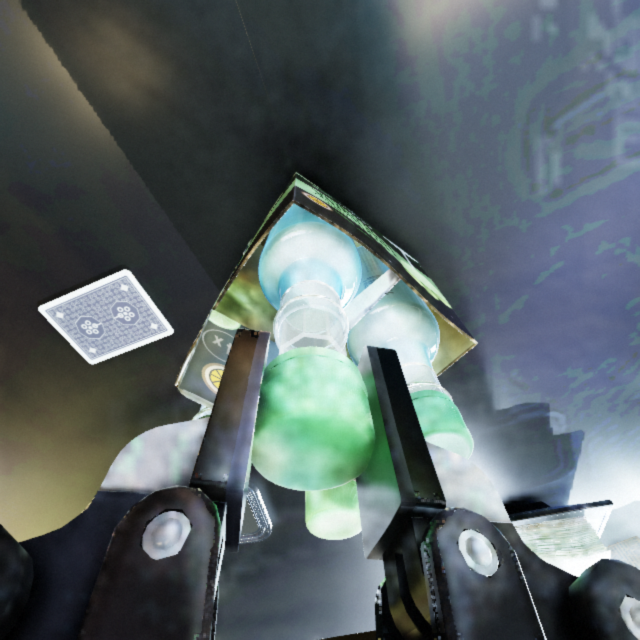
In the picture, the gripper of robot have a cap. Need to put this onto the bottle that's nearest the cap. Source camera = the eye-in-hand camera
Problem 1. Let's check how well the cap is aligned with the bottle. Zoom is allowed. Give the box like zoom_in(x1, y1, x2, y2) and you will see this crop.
zoom_in(180, 300, 410, 530)
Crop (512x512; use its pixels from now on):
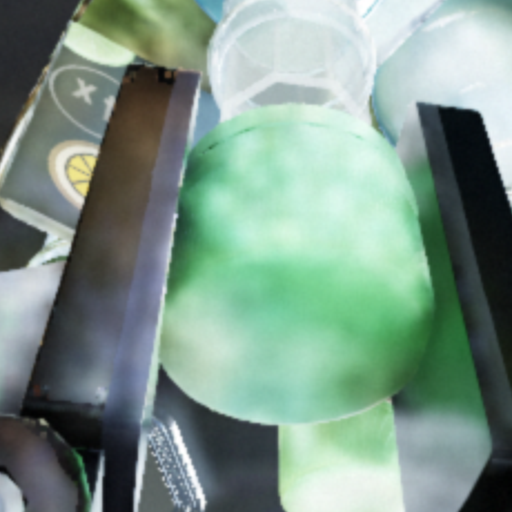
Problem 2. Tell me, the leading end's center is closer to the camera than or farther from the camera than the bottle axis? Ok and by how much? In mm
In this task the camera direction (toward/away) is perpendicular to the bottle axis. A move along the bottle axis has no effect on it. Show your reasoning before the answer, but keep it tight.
Leading end at (292, 197), bottle at (292, 137)
Gap along the axis ≈ 16.2 mm
Pushed straight on, it lands at (291, 110)
Its miss has a component of 27.0 px closer to the camera
Scale that way ≈ 6.28 px/mm
Offset = 27.0 / 6.28 = 4.3 mm
Answer: Closer, 4.3 mm
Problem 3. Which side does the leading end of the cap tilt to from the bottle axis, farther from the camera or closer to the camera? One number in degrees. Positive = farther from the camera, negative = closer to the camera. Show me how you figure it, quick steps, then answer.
Leading end at (292, 197)
10 mm back along its center line: (293, 268)
If it were straight, that would be at (293, 267)
The difference has a component of 0.0 px farther from the camera
At about 7.37 px/mm, that's 0.0 / 7.37 = 0.0 mm
Its rear end leans asin(0.0 / 10) = 0° that way
Answer: 0
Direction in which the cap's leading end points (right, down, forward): [-0.03, -0.50, 0.86]
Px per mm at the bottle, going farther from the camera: 6.1
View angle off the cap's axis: 42°
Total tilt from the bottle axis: 0°
